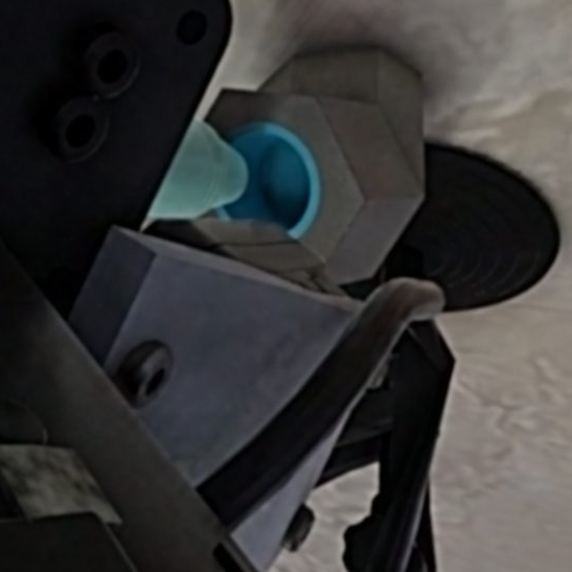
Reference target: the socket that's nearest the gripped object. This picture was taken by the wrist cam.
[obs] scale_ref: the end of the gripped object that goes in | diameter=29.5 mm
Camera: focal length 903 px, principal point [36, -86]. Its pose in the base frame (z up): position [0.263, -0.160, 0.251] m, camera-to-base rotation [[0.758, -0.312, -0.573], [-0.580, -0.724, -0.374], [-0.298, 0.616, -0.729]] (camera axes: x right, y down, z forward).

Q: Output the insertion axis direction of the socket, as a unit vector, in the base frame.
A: [0.00, -0.80, -0.60]

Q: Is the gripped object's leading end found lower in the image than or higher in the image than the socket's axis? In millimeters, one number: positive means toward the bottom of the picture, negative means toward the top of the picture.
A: -3

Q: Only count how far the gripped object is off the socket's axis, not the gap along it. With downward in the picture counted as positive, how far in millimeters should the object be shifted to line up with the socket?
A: +3 mm

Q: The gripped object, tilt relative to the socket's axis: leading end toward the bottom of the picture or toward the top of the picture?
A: Down

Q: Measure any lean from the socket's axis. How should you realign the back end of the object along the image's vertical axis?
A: Tilt it down

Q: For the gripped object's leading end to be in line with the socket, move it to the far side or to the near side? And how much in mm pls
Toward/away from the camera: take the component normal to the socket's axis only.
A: 12 mm to the near side

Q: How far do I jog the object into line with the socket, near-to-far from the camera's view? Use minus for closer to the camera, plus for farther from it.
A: -12 mm

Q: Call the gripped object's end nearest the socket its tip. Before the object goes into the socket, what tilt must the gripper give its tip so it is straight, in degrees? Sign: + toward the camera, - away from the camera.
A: +2°

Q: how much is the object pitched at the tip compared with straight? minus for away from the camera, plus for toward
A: -2°

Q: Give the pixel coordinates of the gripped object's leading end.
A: [224, 175]

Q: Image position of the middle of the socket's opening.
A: [262, 183]

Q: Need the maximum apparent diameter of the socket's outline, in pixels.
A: 107

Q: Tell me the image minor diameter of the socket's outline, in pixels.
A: 92

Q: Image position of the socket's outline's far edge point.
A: [216, 183]

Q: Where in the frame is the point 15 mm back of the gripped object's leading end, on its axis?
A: [202, 170]

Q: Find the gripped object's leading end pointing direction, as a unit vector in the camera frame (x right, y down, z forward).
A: [0.62, 0.30, 0.73]

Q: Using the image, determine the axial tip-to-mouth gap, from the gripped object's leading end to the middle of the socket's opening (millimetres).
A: 1

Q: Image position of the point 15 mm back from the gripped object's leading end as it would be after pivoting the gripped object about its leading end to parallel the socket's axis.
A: [201, 175]

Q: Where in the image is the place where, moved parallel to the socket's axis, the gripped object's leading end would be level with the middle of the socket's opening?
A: [226, 175]

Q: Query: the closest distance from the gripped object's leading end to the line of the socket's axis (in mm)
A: 12
